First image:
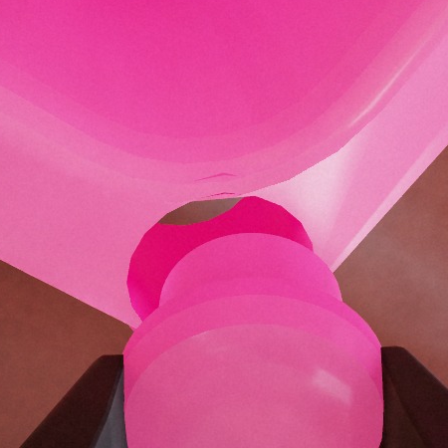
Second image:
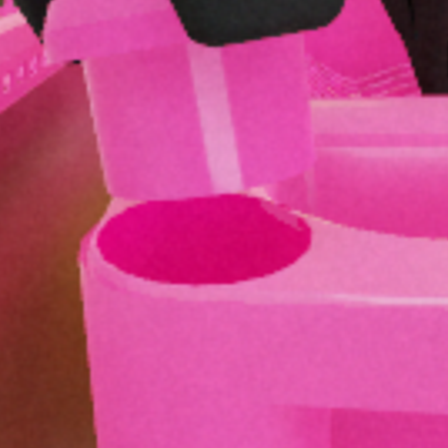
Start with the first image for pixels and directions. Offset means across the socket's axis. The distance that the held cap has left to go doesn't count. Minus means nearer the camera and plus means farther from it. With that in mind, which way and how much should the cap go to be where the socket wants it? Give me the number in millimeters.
-0.7 mm
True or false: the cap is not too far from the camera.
False
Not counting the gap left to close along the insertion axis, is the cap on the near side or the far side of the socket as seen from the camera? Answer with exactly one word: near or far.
far
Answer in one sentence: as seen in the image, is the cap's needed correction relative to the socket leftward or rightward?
Its needed correction is leftward.
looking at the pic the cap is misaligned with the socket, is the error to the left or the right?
to the right
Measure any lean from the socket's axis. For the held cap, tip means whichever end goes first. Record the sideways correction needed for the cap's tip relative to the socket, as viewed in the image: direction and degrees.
Left, 11°
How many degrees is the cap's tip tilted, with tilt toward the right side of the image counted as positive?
11°
